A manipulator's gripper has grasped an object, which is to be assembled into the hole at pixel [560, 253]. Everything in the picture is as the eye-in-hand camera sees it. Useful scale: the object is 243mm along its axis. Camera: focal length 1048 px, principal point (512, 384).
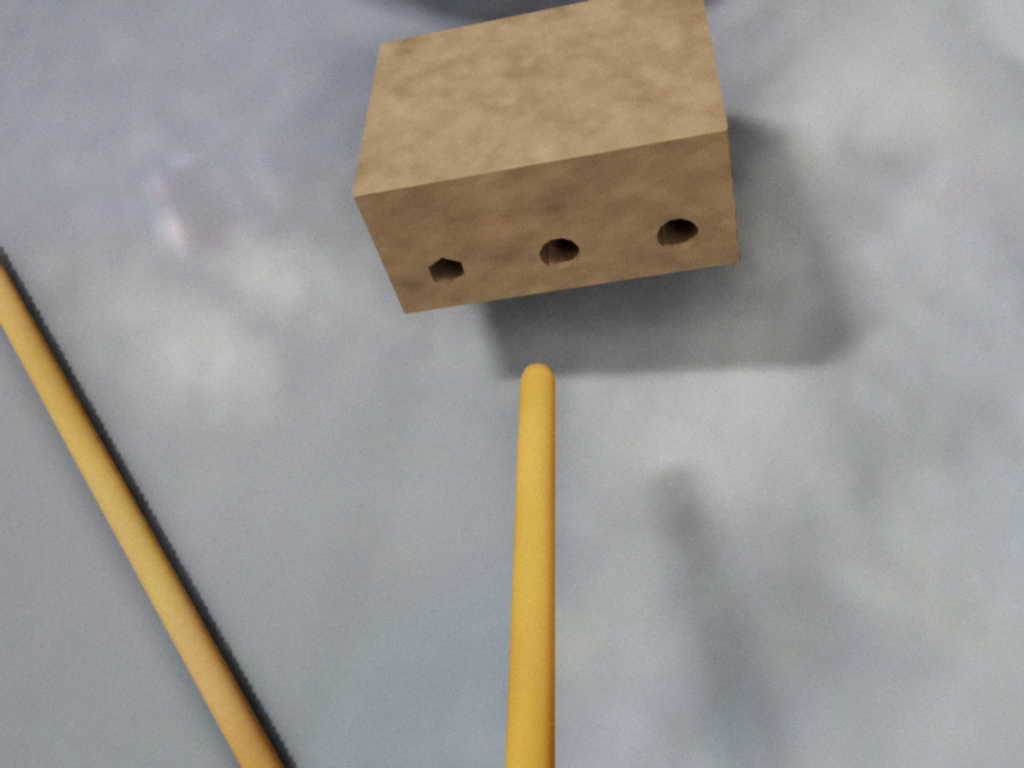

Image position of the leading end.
(537, 372)

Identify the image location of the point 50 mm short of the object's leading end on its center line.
(532, 616)

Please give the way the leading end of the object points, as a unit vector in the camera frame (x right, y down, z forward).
[0.03, -0.77, 0.64]

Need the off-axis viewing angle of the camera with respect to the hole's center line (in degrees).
42°

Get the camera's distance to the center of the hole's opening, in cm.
20.7 cm

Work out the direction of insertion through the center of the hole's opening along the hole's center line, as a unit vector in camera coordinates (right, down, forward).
[0.02, -0.75, 0.66]

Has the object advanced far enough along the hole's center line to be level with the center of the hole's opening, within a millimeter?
No

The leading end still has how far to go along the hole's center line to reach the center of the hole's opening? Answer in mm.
23.3 mm

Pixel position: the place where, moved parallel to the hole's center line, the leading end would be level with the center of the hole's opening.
(538, 286)

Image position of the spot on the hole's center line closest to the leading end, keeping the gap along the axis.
(561, 340)

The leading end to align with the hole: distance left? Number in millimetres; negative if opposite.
-4.3

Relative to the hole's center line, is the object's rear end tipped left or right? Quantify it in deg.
Left, 1°

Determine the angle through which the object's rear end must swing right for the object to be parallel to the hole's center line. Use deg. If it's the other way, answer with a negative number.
1

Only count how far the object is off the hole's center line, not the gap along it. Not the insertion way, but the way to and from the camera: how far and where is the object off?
8.6 mm too far from the camera

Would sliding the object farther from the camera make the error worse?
Yes

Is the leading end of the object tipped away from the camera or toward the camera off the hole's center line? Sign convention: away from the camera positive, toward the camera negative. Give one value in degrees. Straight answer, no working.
-2

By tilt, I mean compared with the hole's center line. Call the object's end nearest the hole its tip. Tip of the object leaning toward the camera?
Yes
